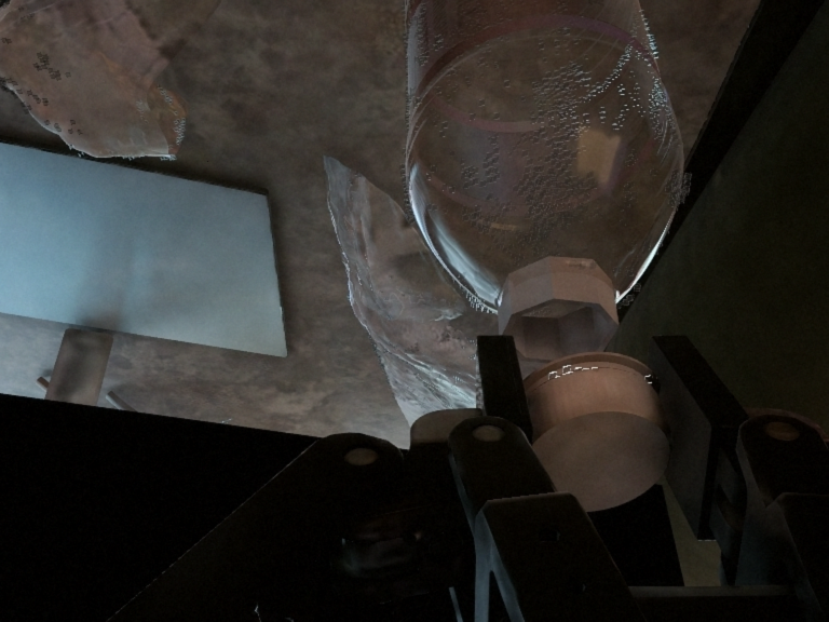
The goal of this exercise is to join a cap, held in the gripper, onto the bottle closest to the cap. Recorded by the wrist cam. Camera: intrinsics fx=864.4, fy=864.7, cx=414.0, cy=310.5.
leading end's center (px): [582, 409]
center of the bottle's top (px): [558, 333]
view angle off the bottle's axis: 56°
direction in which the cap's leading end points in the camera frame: [-0.06, -0.62, 0.79]
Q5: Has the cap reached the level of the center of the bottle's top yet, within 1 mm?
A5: no
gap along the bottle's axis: 21.3 mm
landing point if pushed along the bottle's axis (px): [571, 319]
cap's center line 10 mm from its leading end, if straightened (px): [588, 457]
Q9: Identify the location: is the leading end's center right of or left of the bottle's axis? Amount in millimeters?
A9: right, 2.9 mm
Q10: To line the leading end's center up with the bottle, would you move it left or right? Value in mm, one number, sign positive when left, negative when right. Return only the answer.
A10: 2.9
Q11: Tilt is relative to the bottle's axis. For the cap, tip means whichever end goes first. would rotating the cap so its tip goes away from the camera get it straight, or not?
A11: no
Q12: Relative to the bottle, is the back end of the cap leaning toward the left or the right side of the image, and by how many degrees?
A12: Toward the right side, 7 degrees
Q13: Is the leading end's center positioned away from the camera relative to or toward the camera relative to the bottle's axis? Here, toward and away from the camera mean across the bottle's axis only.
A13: toward
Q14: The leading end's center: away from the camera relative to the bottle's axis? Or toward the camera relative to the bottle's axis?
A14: toward
